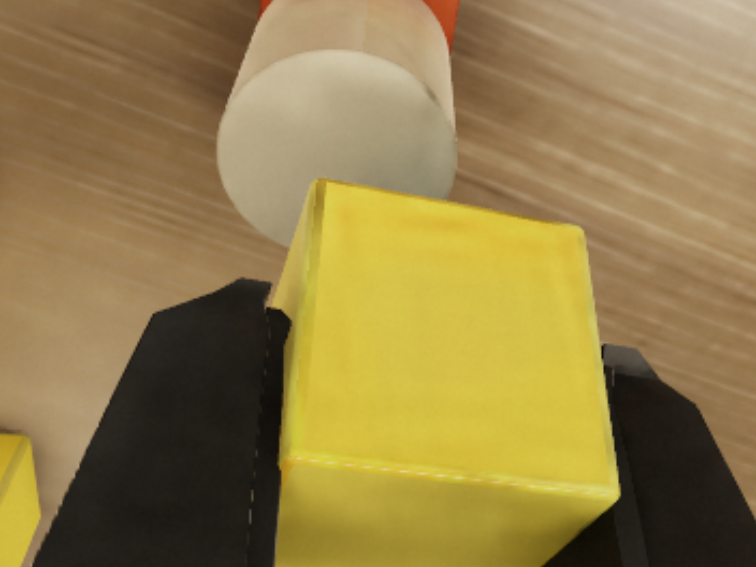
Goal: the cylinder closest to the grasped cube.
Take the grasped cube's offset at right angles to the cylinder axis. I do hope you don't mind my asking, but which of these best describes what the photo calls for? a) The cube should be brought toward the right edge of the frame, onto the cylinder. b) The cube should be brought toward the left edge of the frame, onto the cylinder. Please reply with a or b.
b
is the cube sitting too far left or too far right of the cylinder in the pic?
too far right
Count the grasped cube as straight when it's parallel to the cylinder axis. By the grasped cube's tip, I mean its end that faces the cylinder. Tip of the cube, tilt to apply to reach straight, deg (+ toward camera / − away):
-18.4°
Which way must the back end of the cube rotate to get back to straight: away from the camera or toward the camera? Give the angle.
Toward the camera, 18.4°
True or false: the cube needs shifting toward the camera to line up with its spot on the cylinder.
True
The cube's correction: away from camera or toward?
Toward the camera.
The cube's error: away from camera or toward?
Away from the camera.
